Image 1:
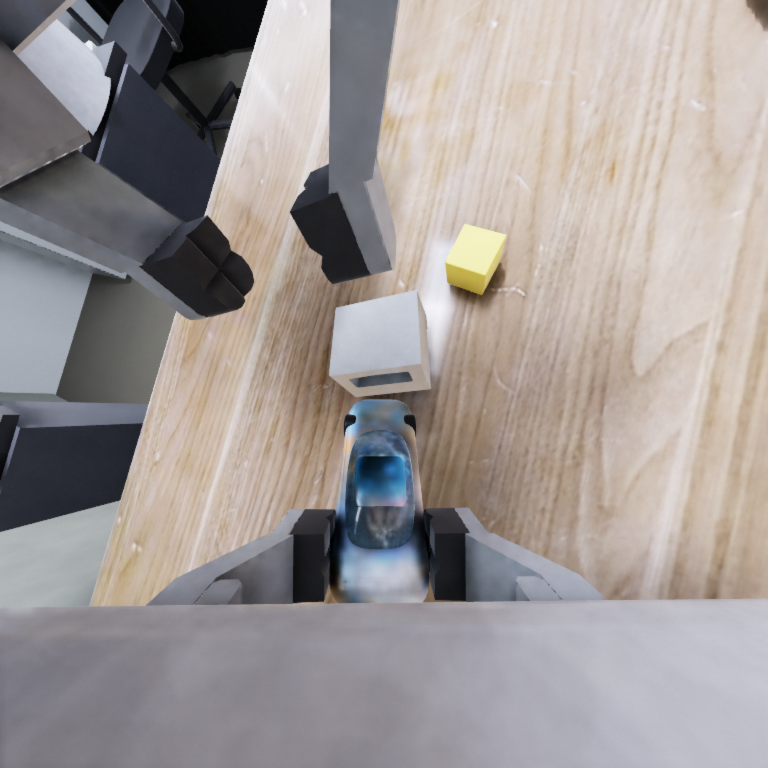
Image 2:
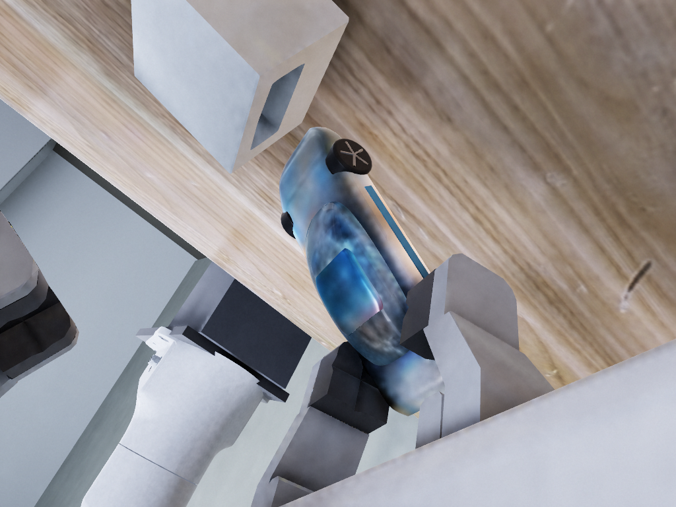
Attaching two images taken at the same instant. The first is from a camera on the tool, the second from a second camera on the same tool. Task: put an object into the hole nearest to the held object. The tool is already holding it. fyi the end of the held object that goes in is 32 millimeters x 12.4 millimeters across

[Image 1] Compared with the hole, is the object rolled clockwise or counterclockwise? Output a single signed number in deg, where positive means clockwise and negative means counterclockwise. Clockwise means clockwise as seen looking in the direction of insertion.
18
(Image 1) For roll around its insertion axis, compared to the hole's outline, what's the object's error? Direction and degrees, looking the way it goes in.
Clockwise 18°
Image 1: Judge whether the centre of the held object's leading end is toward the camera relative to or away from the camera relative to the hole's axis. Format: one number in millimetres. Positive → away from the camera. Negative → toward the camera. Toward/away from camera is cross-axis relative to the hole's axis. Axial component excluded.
-4
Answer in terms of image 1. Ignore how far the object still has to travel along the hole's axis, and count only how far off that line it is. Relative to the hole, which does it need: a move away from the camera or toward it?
away
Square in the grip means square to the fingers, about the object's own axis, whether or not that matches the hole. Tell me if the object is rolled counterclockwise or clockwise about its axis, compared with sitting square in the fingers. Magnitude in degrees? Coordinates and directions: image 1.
0°
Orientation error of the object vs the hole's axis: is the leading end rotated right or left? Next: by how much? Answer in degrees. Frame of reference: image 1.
0°
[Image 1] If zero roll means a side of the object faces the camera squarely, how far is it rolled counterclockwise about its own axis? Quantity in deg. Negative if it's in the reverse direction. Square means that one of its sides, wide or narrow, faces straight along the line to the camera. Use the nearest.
0
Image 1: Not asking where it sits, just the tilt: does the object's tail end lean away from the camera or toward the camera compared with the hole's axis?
Toward
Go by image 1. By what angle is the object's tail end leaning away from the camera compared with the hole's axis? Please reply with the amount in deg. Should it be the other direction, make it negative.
-21
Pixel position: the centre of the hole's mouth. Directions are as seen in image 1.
[380, 379]
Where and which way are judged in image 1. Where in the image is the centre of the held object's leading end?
[380, 400]
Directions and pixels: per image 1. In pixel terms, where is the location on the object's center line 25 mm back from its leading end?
[379, 445]
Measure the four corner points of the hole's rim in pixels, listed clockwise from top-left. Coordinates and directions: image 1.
[347, 378], [408, 370], [413, 381], [357, 387]
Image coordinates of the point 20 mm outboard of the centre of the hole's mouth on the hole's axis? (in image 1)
[380, 416]
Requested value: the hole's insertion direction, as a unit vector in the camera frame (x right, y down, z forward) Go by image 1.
[0.01, -0.92, 0.39]
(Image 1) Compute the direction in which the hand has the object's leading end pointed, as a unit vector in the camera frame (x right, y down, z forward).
[-0.01, -0.73, 0.69]
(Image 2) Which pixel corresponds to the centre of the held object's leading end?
[297, 148]
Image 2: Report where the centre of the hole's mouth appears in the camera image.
[274, 110]
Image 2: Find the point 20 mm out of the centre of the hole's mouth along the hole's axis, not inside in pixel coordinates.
[323, 160]
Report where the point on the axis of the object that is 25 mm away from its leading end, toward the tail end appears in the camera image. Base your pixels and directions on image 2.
[340, 220]
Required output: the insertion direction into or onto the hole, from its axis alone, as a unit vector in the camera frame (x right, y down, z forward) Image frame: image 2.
[-0.70, -0.72, 0.02]
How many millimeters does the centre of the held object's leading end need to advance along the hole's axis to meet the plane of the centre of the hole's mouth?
13 mm
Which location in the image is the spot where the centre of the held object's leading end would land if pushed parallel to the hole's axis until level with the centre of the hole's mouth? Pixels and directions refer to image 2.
[264, 115]
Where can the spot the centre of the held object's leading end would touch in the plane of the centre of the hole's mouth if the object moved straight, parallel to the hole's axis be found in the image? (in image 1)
[380, 376]
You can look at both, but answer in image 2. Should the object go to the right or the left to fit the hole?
It should go to the right.
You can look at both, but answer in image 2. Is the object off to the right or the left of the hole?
It's off to the left.
